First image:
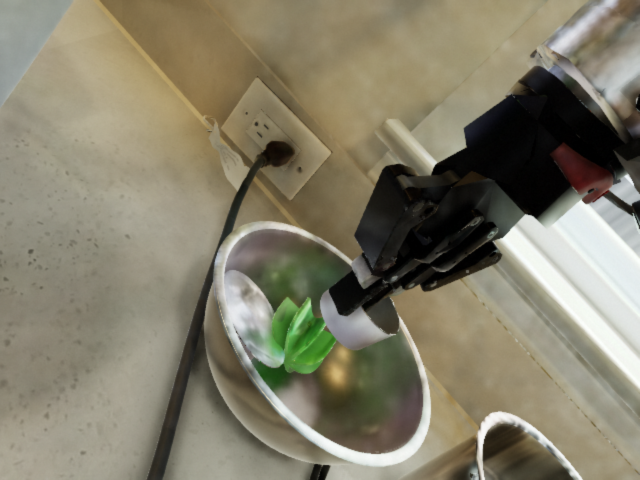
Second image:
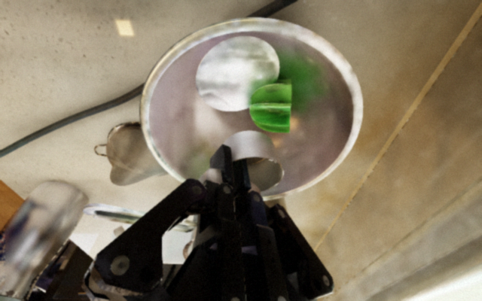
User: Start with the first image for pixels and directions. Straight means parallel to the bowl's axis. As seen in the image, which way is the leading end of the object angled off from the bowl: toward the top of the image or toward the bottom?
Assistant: top
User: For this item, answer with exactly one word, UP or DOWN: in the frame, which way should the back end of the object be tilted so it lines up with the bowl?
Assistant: UP
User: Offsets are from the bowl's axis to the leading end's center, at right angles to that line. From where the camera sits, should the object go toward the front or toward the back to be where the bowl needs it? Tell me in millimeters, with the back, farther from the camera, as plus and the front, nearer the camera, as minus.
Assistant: +2.1 mm
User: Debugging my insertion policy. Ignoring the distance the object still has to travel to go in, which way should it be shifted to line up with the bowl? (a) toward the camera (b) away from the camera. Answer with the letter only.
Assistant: b
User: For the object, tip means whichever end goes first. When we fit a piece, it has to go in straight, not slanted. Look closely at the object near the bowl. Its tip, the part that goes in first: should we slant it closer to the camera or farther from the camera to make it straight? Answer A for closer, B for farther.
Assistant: B
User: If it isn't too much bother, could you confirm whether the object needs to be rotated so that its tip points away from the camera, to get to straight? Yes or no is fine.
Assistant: Yes
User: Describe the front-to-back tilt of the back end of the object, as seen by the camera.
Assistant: Leaning away from the camera
